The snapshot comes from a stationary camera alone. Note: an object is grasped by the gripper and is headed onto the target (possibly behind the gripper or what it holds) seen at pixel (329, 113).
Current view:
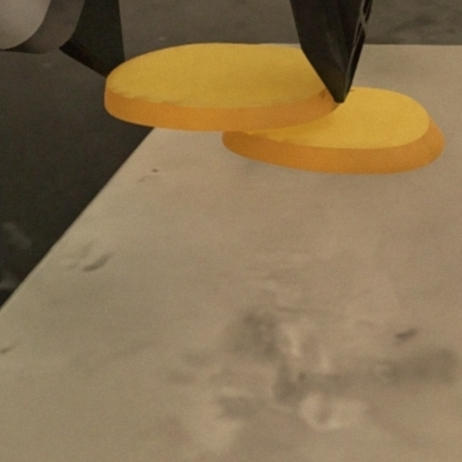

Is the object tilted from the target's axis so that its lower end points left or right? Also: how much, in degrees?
Right, 1 deg
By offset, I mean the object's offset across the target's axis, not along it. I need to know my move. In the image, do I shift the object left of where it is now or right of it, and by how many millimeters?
Right of it, 29.4 mm
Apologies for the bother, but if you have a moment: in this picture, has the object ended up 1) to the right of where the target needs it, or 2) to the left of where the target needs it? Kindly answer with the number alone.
2
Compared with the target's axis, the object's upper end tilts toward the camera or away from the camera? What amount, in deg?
Toward, 1 deg
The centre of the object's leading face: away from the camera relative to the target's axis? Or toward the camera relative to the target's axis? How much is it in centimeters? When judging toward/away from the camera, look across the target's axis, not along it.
Away, 0.96 cm
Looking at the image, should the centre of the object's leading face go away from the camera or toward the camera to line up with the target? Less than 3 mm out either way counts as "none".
Toward
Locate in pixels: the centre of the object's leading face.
(226, 92)
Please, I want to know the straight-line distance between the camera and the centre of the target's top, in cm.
26.0 cm
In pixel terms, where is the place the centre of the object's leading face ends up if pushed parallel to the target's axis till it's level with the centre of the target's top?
(227, 108)
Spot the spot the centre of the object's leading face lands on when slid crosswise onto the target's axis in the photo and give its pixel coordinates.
(329, 96)
